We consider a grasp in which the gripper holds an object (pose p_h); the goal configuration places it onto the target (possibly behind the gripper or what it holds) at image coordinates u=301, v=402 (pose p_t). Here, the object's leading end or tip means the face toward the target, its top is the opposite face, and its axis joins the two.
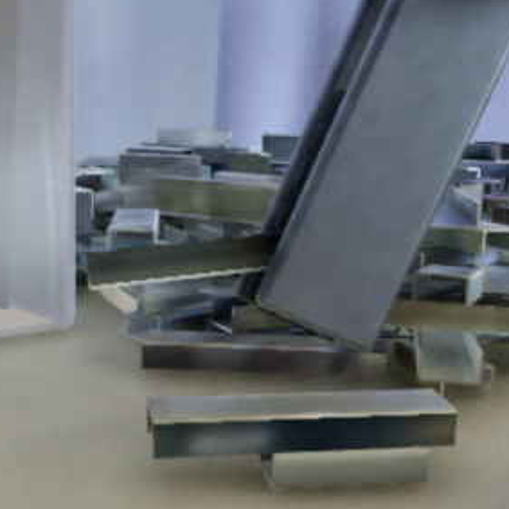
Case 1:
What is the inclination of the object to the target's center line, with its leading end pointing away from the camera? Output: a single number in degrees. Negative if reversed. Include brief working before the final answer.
If it were straight, the object would be seen about 80° from end-on
It's seen about 86° from end-on
Its top leans 86 - 80 = 6° farther from the camera, so its leading end points closer to the camera
Answer: -6
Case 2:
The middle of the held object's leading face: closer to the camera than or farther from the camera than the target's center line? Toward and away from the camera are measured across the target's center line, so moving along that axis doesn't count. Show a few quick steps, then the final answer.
Leading end at (229, 272), target at (301, 402)
Gap along the axis ≈ 16.2 mm
Pushed straight on, it lands at (228, 357)
Its miss has a component of 42.6 px farther from the camera
Scale that way ≈ 1.53 px/mm
Offset = 42.6 / 1.53 = 27.8 mm
Answer: farther
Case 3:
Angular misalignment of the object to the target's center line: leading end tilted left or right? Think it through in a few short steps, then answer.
Leading end at (229, 272)
10 mm back along its center line: (223, 217)
If it were straight, that would be at (230, 217)
The difference has a component of 7.3 px left
At about 5.55 px/mm, that's 7.3 / 5.55 = 1.3 mm
Its top leans asin(1.3 / 10) = 7° that way, so its leading end points right
Answer: right
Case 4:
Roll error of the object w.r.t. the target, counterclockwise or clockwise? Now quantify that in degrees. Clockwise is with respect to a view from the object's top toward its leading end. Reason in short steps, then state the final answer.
Across its leading end, its midline runs from (89, 288) to (361, 257)
Matched to the target, that would run from (89, 287) to (362, 257)
So it's rolled about 1° counterclockwise
Answer: 1° counterclockwise
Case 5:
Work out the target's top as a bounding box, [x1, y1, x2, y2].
[145, 387, 458, 419]
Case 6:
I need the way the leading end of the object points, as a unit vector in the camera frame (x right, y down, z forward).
[0.10, 0.98, 0.16]
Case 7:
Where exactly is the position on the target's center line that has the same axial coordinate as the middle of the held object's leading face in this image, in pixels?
(305, 304)
